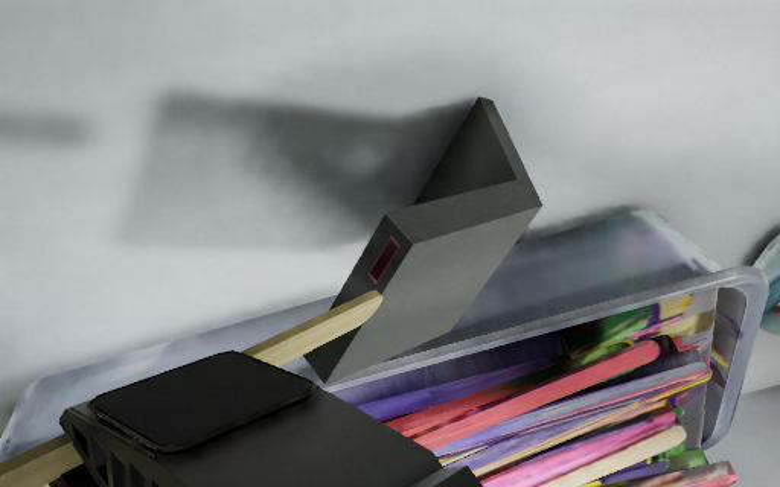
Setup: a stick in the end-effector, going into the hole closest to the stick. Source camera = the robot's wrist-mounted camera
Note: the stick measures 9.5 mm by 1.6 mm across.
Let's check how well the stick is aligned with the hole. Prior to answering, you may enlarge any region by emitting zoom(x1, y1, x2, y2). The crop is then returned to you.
zoom(190, 150, 500, 460)
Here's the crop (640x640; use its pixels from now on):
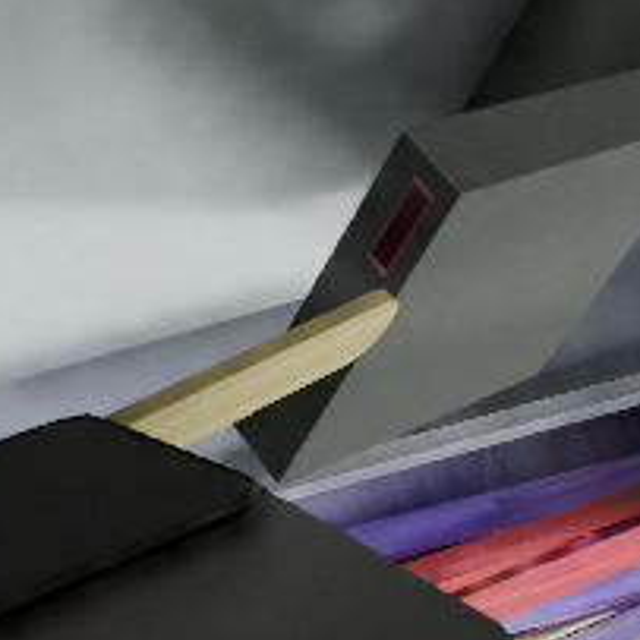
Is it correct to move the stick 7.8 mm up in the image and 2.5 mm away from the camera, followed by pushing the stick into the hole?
No. Swing the stick's back end 4° up in the image and 2° away from the camera, pivoting on its leading end. Then make that move, and slide it straight in.
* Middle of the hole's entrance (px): [399, 227]
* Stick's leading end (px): [385, 316]
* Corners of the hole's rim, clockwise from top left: [413, 182], [429, 200], [386, 270], [371, 253]
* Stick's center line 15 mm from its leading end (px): [278, 368]
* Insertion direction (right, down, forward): [0.68, -0.20, 0.71]
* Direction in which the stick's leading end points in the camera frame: [0.62, -0.26, 0.74]
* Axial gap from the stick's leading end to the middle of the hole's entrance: 8.1 mm
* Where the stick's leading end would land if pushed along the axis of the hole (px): [441, 296]
